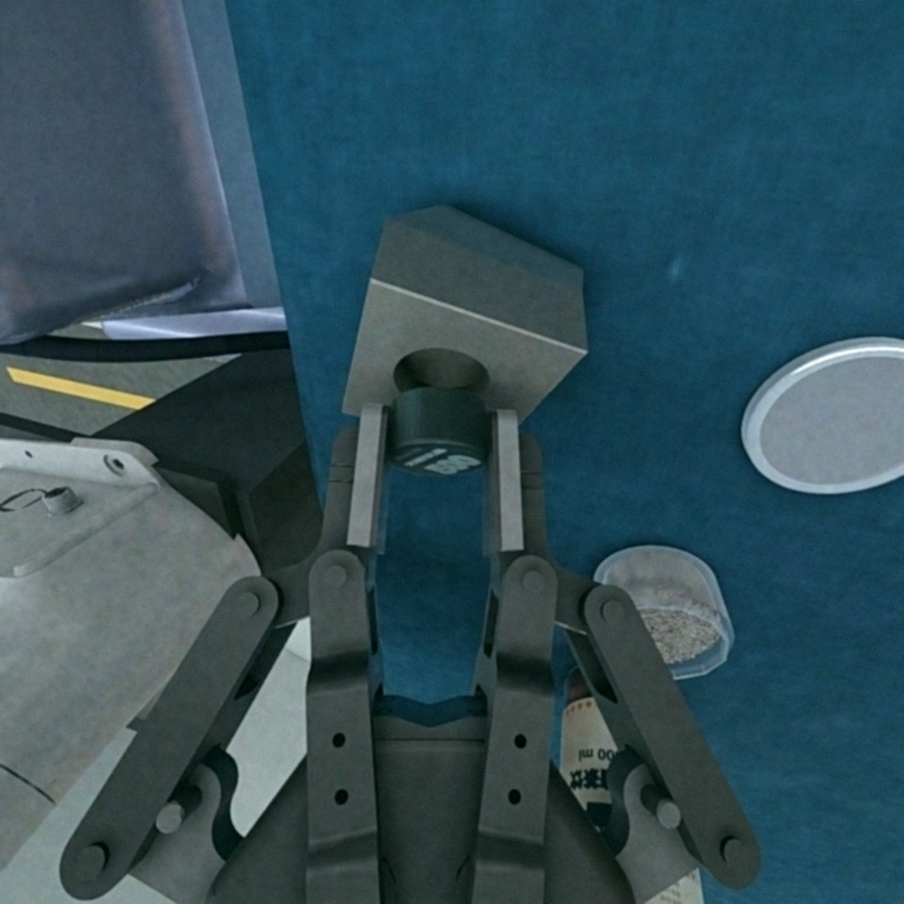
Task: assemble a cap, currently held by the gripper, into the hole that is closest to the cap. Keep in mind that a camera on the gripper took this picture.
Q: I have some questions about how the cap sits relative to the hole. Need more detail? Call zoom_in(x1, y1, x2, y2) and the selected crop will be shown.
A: zoom_in(330, 350, 530, 550)
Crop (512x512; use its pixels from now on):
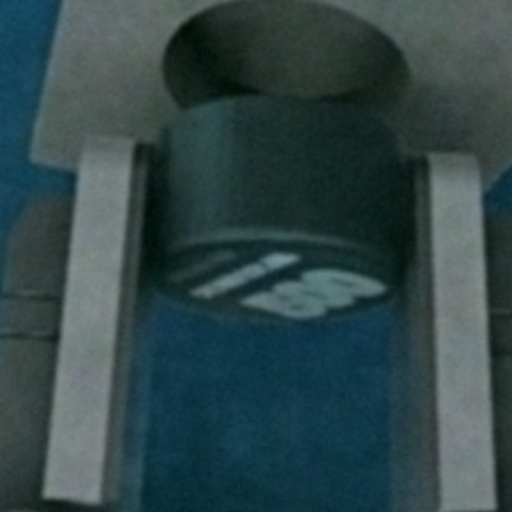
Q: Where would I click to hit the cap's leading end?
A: x=280, y=154
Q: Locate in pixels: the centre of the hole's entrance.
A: x=286, y=83
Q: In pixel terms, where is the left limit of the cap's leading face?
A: x=153, y=147
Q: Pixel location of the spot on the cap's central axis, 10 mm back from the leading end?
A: x=277, y=238
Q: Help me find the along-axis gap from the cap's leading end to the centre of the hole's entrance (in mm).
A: 9.9
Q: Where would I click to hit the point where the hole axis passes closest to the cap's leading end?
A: x=278, y=154
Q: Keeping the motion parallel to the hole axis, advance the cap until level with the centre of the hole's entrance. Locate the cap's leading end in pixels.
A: x=288, y=84
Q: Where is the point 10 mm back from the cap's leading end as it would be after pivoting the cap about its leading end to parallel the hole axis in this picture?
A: x=271, y=231
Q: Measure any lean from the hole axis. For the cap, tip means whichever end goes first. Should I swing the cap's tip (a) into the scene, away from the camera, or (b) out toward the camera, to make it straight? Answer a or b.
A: a
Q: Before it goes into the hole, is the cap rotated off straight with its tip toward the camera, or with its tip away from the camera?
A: It's rotated with its tip toward the camera.
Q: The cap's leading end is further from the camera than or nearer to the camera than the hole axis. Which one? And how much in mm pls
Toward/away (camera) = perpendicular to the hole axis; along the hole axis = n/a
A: 0.0 mm
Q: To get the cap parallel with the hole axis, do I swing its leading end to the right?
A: yes
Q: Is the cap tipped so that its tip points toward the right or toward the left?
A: Its tip points toward the left.
